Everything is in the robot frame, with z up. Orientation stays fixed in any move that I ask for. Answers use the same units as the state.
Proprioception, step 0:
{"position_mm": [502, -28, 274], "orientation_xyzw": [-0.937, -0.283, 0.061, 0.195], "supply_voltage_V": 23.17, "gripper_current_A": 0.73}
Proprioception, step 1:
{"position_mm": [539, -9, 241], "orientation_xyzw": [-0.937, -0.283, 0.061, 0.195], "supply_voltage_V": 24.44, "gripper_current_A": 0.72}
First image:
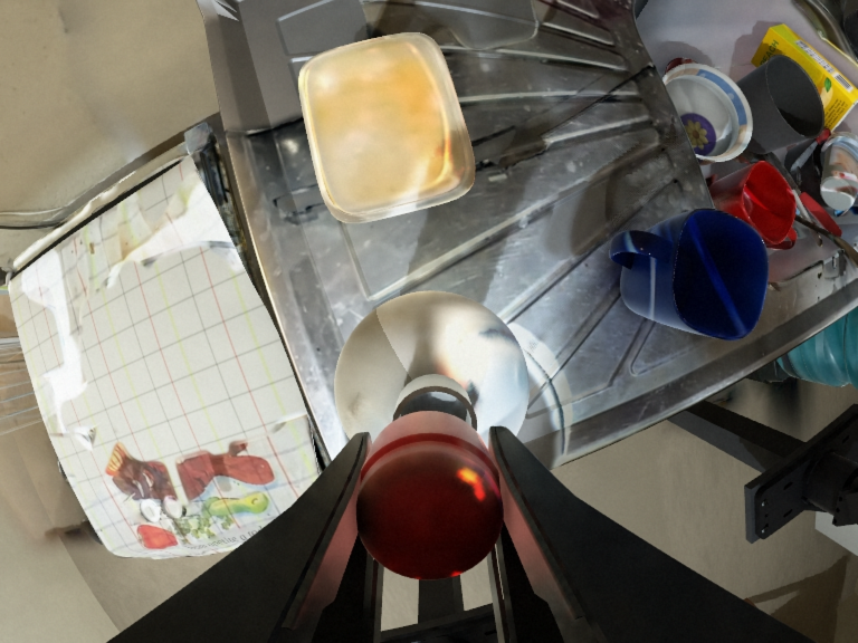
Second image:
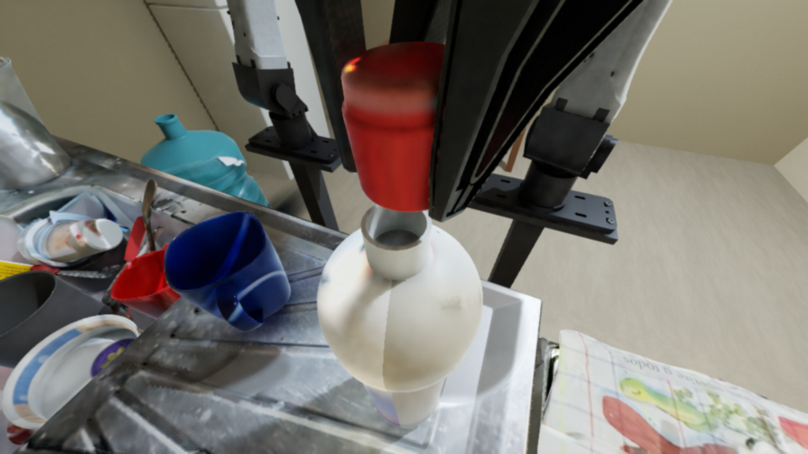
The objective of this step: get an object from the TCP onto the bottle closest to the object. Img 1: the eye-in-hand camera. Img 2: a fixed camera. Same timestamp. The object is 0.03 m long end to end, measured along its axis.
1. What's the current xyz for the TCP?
[539, -9, 241]
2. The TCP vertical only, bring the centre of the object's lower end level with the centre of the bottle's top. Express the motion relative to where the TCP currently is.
[0, 0, -15]
